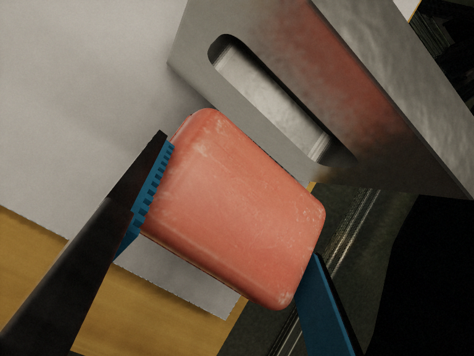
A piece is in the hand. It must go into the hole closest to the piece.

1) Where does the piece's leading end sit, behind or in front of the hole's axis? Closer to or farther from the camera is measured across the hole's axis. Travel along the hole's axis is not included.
Behind
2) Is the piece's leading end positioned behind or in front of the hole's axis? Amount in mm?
Behind, 9.7 mm
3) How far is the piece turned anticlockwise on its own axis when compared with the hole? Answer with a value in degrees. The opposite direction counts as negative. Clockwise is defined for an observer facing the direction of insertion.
-2
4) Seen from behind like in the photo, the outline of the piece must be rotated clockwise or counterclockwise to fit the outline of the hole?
counterclockwise
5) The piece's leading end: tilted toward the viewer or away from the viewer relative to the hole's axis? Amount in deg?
Away, 12°
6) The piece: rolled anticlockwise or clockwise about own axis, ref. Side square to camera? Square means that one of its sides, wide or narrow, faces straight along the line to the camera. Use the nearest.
Clockwise
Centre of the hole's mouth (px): (283, 111)
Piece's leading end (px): (262, 162)
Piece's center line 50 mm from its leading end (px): (208, 260)
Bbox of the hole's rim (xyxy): [208, 34, 358, 167]
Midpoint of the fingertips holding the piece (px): (238, 215)
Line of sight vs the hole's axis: 64°
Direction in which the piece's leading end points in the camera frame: [0.47, -0.80, 0.37]
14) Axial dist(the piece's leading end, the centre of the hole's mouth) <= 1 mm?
No
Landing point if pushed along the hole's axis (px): (287, 126)
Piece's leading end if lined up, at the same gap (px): (256, 149)
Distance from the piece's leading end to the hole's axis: 11.2 mm
